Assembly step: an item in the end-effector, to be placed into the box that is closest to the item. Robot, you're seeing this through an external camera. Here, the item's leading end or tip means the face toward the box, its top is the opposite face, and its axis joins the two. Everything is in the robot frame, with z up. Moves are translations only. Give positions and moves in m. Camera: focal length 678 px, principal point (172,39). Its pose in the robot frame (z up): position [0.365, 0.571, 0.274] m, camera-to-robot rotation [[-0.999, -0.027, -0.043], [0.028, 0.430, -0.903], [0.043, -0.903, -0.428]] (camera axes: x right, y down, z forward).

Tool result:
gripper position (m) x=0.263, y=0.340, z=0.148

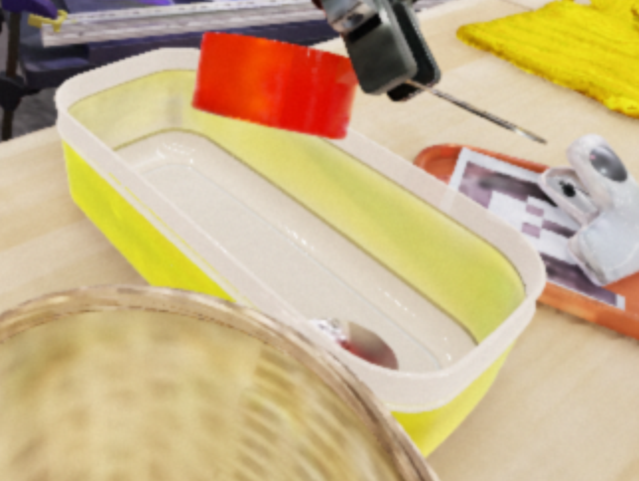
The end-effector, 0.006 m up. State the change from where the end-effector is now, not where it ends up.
x=0.000, y=0.000, z=0.006
